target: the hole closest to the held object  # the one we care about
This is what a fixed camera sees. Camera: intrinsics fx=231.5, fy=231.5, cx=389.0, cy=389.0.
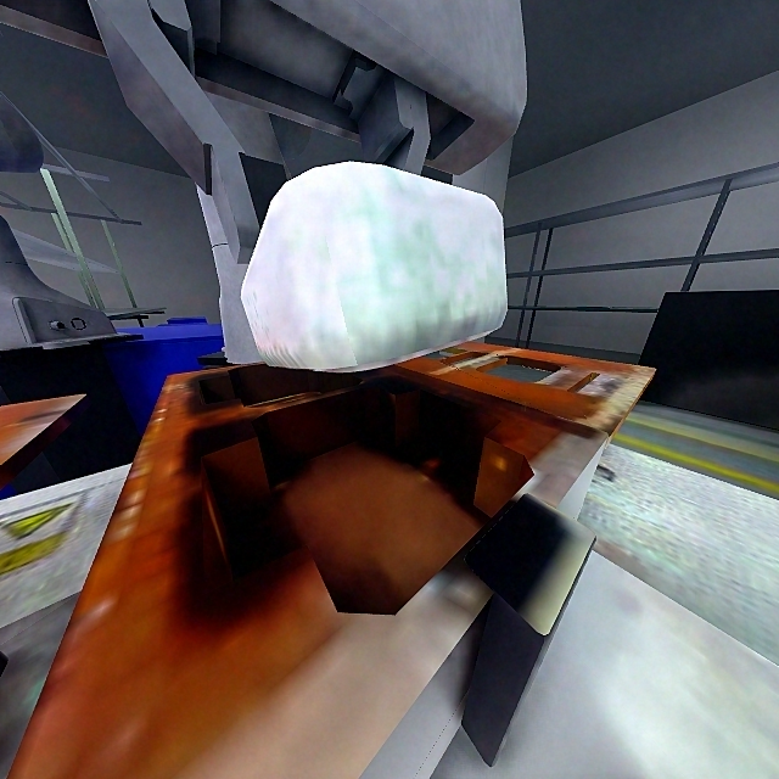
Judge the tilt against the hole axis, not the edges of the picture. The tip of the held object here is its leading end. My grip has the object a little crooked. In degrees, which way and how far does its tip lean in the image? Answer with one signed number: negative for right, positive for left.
-9.9°
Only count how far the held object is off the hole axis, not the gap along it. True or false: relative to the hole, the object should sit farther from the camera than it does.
False
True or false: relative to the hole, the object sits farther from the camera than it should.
True
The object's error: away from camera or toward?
Away from the camera.
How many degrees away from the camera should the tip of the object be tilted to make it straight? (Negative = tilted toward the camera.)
6.8°
